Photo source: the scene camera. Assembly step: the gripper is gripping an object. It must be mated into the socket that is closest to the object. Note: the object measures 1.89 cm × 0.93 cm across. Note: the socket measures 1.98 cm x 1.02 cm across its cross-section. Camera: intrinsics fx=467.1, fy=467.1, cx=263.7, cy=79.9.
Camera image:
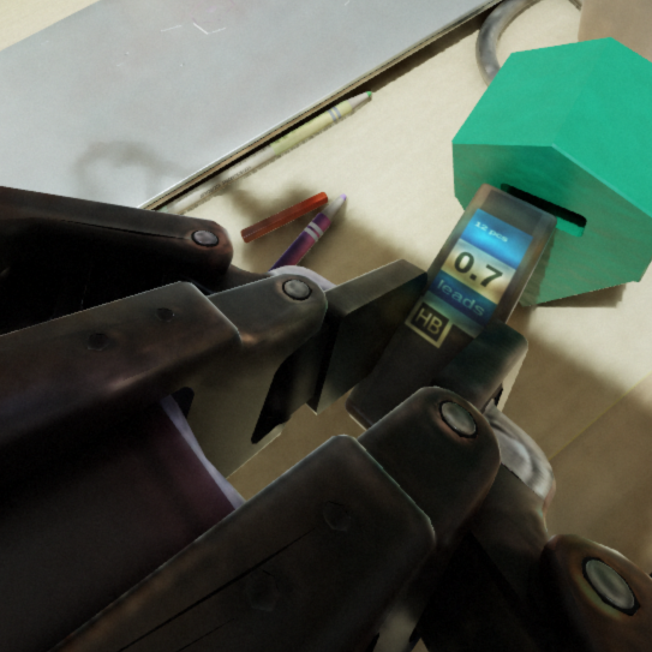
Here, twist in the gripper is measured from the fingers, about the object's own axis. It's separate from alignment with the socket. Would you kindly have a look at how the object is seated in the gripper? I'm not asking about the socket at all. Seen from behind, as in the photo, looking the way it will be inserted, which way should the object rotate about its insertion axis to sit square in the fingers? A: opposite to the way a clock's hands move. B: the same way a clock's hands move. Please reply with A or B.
A
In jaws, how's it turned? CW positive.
+5°
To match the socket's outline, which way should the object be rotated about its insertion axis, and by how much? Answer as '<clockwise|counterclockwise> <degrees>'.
counterclockwise 4
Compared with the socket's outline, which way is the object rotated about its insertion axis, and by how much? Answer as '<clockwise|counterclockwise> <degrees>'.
clockwise 4
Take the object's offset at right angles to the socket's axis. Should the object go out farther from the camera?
No
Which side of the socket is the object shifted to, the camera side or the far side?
The far side, 2 mm.
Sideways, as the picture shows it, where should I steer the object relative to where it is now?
Further right
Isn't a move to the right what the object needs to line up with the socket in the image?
Yes
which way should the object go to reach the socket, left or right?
right
